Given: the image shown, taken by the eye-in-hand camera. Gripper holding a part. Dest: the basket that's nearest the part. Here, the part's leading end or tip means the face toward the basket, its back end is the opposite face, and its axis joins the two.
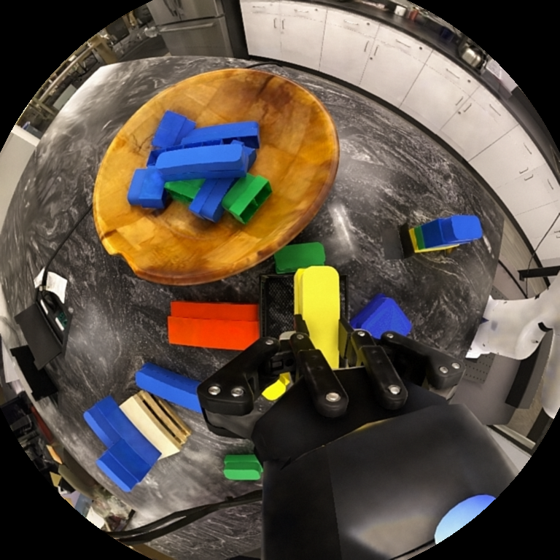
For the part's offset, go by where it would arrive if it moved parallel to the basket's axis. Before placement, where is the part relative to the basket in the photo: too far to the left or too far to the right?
It's too far to the right.

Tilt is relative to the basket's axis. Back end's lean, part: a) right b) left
a

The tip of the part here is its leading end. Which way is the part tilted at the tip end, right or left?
Left

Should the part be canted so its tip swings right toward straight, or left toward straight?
Right

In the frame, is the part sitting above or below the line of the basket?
Above

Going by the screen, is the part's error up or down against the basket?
The error is up on the screen.

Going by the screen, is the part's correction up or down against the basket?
The correction is down on the screen.

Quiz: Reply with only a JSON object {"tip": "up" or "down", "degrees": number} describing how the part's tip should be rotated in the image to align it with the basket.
{"tip": "up", "degrees": 4.3}
